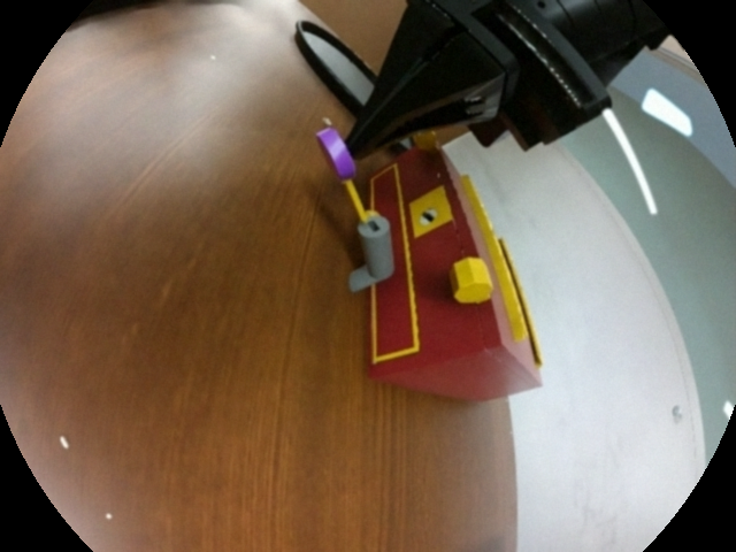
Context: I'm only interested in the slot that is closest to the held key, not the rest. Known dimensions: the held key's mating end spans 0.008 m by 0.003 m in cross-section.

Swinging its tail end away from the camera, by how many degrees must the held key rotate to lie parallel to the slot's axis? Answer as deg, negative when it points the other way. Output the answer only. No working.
-10
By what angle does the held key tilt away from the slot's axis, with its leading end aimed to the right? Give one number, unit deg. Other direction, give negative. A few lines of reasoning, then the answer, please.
Leading end at (364, 221)
50 mm back along its center line: (327, 138)
If it were straight, that would be at (347, 138)
The difference has a component of 19.9 px to the left
At about 2.23 px/mm, that's 19.9 / 2.23 = 8.9 mm
Its tail end leans asin(8.9 / 50) = 10° that way, so its leading end points to the right
So: 10
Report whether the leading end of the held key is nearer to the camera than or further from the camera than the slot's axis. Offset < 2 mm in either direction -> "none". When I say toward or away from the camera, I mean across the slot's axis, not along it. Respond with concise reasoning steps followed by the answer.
Leading end at (364, 221), slot at (373, 225)
Gap along the axis ≈ 1.9 mm
Pushed straight in, it lands at (364, 223)
Its miss has a component of 3.9 px further from the camera
Scale that way ≈ 1.21 px/mm
Offset = 3.9 / 1.21 = 3.2 mm
So: Further
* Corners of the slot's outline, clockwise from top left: (366, 222), (373, 219), (380, 229), (373, 232)
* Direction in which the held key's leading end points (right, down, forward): [0.33, 0.67, 0.66]
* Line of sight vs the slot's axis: 48°
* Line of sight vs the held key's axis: 59°
